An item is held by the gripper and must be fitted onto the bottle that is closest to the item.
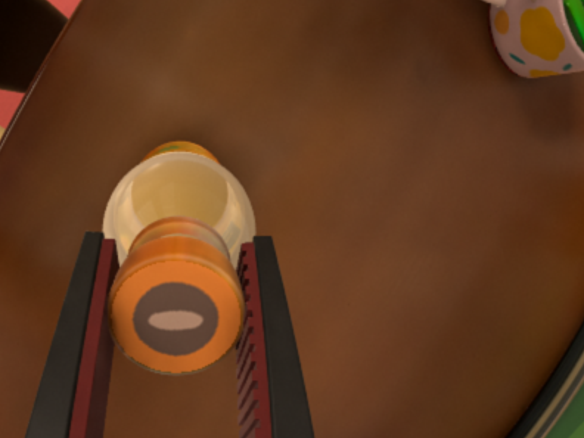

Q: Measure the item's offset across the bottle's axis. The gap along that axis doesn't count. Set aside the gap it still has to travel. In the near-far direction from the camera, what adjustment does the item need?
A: Move it farther from the camera.
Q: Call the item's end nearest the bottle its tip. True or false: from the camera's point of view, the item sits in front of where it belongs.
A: True
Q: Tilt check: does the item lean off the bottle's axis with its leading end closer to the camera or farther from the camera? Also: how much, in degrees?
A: 1 degree closer
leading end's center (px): (176, 296)
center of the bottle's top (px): (178, 272)
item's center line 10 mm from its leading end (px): (176, 313)
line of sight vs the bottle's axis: 21 degrees
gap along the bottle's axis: 29 mm
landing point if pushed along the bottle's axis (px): (177, 260)
